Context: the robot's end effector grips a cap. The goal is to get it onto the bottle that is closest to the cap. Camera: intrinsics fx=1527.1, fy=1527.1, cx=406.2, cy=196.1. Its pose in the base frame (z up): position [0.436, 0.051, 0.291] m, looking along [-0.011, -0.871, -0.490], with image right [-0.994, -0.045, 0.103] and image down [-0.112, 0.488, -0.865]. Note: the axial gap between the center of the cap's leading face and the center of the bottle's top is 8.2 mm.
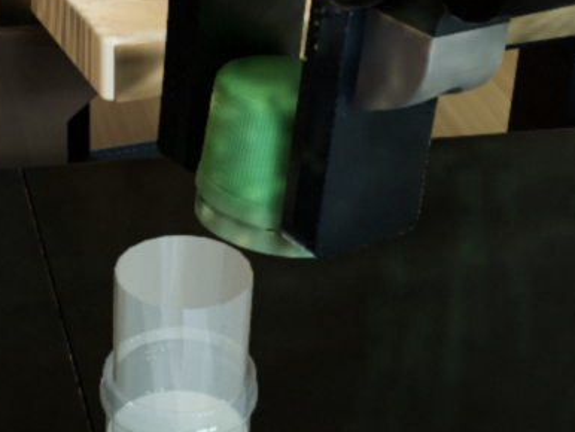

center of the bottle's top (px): (184, 270)
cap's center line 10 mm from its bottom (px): (287, 160)
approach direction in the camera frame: [-0.10, 0.87, 0.49]
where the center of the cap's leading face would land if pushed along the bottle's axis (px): (272, 265)
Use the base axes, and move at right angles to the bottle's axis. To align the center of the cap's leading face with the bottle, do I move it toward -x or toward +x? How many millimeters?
13 mm +x
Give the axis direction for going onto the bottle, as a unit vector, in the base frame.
[0.00, 0.00, -1.00]
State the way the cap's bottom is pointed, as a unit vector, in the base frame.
[0.10, 0.11, -0.99]
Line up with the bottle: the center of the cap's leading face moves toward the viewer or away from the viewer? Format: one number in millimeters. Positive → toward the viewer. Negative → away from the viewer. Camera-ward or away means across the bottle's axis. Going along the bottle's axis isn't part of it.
+3
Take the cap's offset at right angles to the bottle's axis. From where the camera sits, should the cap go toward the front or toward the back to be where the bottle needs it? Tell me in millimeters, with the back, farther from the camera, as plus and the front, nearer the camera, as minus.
-3 mm
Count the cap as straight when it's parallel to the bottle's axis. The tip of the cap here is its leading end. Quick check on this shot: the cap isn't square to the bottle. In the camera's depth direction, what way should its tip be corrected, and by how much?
Away from the camera, 5.4°
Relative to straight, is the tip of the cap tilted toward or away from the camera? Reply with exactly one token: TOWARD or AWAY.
TOWARD
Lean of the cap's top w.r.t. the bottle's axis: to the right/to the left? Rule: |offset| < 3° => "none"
right
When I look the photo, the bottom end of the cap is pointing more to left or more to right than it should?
left
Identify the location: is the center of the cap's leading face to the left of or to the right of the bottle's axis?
right
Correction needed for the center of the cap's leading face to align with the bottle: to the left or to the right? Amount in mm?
14 mm left
